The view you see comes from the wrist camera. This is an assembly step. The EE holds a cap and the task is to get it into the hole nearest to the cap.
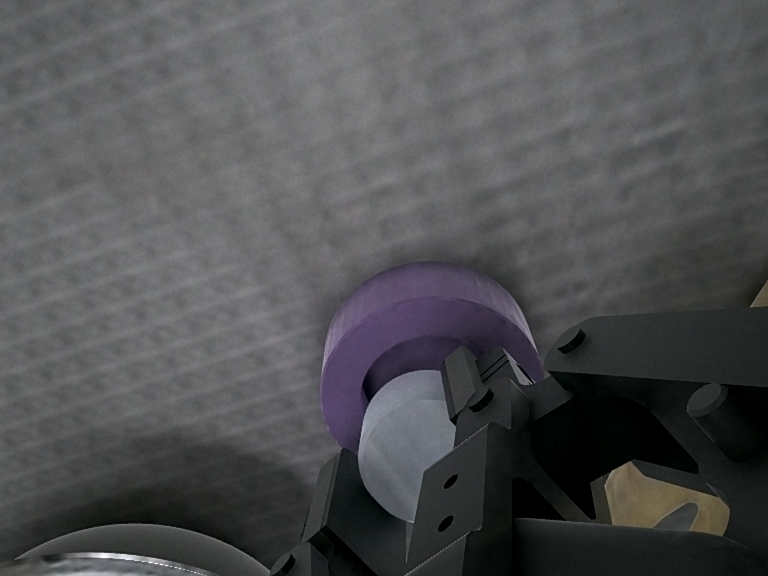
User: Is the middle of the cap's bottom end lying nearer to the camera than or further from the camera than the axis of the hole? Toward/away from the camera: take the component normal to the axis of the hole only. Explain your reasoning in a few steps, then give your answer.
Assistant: Leading end at (427,432), hole at (432,398)
Gap along the axis ≈ 5.2 mm
Pushed straight in, it lands at (426,419)
Its miss has a component of 20.7 px further from the camera
Scale that way ≈ 3.41 px/mm
Offset = 20.7 / 3.41 = 6.1 mm
So: Further

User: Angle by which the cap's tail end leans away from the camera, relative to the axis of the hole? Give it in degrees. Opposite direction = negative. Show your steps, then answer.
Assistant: If it were straight, the cap would be seen about 37° from end-on
It's seen about 23° from end-on
Its tail end leans 37 - 23 = 14° nearer to the camera, so its leading end points further from the camera
So: -14

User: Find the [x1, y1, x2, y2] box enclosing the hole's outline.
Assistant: [360, 335, 505, 456]

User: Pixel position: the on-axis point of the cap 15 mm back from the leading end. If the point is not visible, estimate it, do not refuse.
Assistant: (429,459)

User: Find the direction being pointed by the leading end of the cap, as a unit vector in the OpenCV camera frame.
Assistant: [0.04, -0.20, 0.98]

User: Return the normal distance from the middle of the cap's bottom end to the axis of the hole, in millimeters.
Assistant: 6.4 mm
